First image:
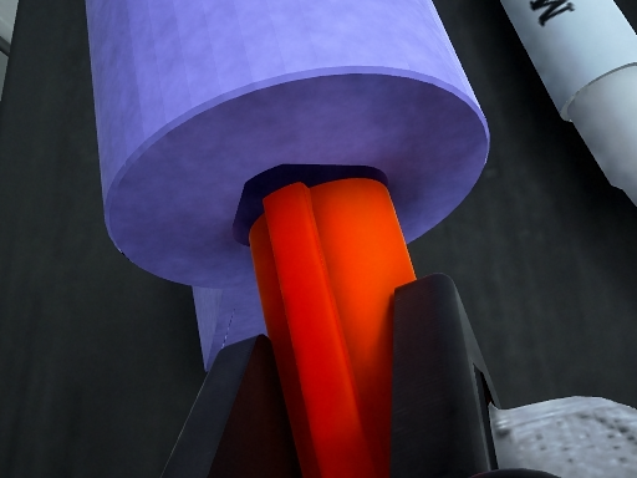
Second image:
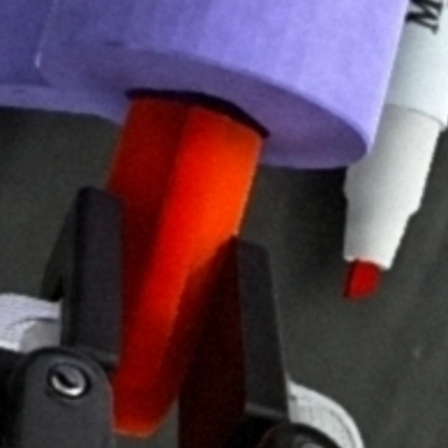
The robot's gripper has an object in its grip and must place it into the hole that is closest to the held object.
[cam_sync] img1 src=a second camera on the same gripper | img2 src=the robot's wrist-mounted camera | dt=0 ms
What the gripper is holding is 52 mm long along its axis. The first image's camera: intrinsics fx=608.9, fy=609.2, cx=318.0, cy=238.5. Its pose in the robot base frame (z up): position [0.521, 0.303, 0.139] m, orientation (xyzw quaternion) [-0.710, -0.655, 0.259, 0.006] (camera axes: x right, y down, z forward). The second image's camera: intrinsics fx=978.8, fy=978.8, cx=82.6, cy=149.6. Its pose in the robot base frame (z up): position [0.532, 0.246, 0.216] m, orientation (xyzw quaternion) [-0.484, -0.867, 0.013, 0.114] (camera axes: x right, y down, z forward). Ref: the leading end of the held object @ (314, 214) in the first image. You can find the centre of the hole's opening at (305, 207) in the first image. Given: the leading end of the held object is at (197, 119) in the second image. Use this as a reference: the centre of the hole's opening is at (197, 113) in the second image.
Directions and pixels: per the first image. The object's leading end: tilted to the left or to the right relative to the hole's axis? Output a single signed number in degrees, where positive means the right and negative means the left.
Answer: 1
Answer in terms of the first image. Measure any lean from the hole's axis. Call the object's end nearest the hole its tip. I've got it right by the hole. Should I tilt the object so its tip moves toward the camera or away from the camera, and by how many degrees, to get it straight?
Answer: Tip toward the camera, 2°
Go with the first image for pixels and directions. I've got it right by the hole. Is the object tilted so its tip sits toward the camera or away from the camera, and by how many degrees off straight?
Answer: Tip away from the camera, 2°
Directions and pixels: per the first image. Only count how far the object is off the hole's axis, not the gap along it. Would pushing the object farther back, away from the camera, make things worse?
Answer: Yes
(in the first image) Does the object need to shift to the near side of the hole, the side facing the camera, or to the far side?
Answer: near
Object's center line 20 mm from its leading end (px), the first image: (346, 339)
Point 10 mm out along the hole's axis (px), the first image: (321, 267)
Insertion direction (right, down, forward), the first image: [-0.23, -0.87, 0.44]
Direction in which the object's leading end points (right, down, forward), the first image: [-0.21, -0.86, 0.47]
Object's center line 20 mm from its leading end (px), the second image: (164, 234)
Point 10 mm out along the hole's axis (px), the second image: (181, 170)
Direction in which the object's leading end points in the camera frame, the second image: [0.29, -0.93, 0.22]
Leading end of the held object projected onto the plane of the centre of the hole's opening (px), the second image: (198, 115)
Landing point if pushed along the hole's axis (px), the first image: (313, 210)
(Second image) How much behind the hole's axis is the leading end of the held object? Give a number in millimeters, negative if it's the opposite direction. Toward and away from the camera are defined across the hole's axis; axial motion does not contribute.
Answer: 2
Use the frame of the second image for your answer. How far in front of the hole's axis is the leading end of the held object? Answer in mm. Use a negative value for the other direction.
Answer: -2
